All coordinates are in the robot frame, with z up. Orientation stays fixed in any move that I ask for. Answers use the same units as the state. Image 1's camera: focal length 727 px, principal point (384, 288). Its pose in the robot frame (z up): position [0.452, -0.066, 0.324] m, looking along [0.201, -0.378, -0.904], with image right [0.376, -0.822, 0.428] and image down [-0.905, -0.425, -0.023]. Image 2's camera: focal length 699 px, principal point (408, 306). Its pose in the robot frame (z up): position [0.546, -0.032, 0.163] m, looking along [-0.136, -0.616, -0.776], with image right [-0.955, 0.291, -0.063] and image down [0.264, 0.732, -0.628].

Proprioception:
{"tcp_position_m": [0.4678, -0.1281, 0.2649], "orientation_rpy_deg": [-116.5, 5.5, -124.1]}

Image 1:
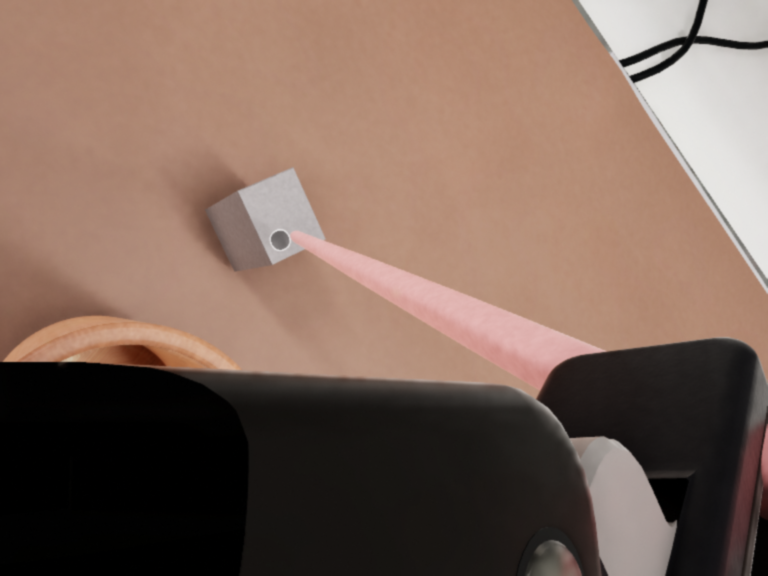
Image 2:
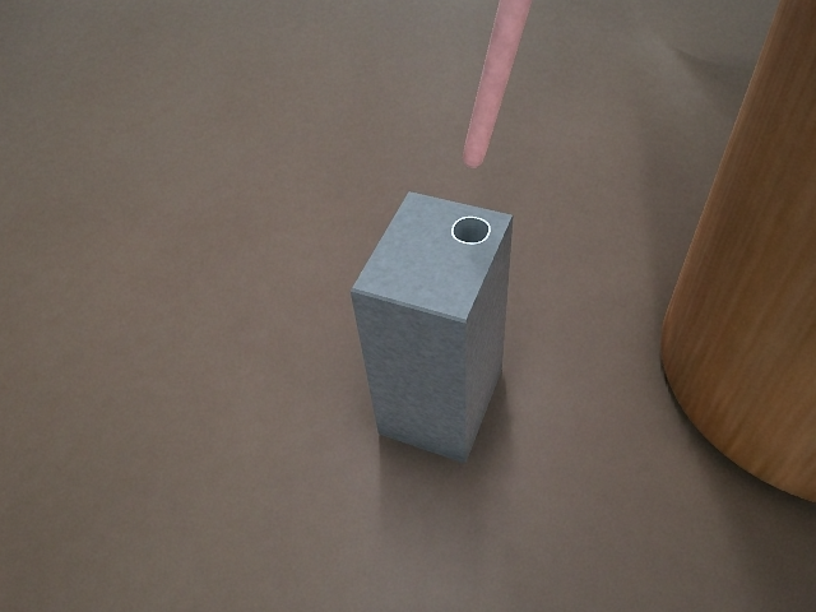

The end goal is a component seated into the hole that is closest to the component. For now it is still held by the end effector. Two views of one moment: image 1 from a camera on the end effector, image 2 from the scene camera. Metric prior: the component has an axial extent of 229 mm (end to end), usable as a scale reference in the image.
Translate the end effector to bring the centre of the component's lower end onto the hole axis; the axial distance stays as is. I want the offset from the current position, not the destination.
[-0.0002, -0.0001, 0.0000]

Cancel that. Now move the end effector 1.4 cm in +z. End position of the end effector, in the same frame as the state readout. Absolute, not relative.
[0.4678, -0.1281, 0.2789]

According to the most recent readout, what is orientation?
[-116.5, 5.5, -124.1]
